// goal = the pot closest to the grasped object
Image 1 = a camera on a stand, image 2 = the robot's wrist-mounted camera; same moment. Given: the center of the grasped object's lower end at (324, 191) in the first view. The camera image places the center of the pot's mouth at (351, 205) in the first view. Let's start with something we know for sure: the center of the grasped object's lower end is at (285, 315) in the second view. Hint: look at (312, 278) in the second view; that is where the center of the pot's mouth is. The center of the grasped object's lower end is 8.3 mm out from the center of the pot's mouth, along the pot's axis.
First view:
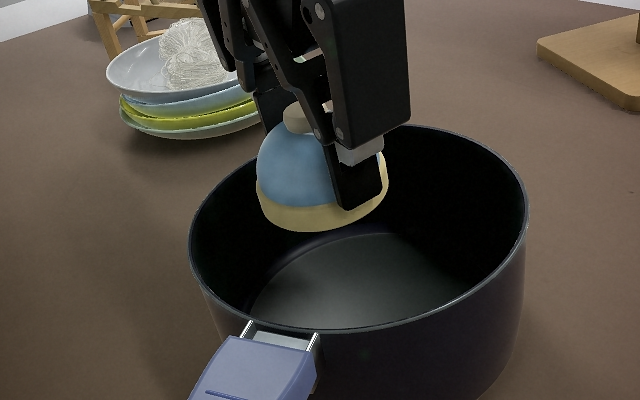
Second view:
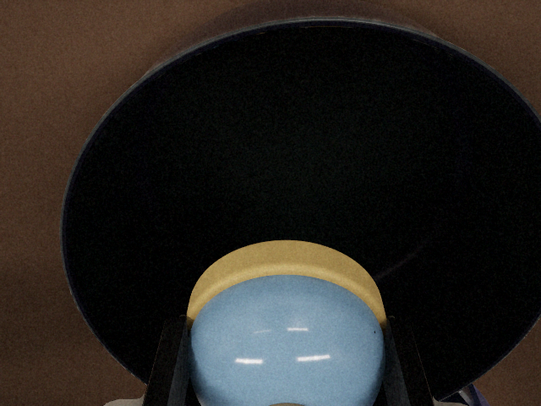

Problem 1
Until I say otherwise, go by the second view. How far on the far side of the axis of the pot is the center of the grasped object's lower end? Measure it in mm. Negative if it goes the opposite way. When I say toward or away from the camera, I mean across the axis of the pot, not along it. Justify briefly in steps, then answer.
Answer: The second view: leading end at (285, 315), pot at (312, 278)
The first view: leading end at (324, 191), pot at (351, 205)
Let g be the gap along the axis, d the offset away from the second view's camera, and s the offset to the right in the second view
s ≈ -9.9 mm
In the second view it looks 11.4 mm out along the axis: 0.64 g + 0.77 d + 0.04 s = 11.4
In the first view it looks 9.1 mm out along the axis: 0.82 g - 0.31 d - 0.49 s = 9.1
Solving: g = 8.3 mm, d = 8.4 mm
So: 8.4
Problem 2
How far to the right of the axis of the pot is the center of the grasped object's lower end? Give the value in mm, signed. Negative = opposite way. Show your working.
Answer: Leading end at (285, 315), pot at (312, 278)
Gap along the axis ≈ 8.3 mm
Pushed straight in, it lands at (284, 298)
Its miss has a component of 28.5 px to the left
Scale that way ≈ 2.87 px/mm
Offset = 28.5 / 2.87 = 9.9 mm
So: -9.9
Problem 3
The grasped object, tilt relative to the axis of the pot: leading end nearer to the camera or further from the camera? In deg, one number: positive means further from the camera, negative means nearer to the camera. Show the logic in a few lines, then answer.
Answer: If it were straight, the grasped object would be seen about 44° from end-on
It's seen about 46° from end-on
Its rear end leans 46 - 44 = 2° further from the camera, so its leading end points nearer to the camera
So: -2
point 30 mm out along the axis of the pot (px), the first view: (343, 154)
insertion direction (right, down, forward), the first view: [0.17, 0.81, 0.56]
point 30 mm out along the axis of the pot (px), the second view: (319, 345)
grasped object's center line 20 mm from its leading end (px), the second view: (285, 364)
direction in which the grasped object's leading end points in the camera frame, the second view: [0.02, -0.54, 0.84]
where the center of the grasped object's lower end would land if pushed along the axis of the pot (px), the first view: (327, 204)
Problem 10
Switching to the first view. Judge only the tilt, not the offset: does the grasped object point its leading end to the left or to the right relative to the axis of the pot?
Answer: right
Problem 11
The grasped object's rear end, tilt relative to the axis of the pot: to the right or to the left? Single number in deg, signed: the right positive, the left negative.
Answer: -2
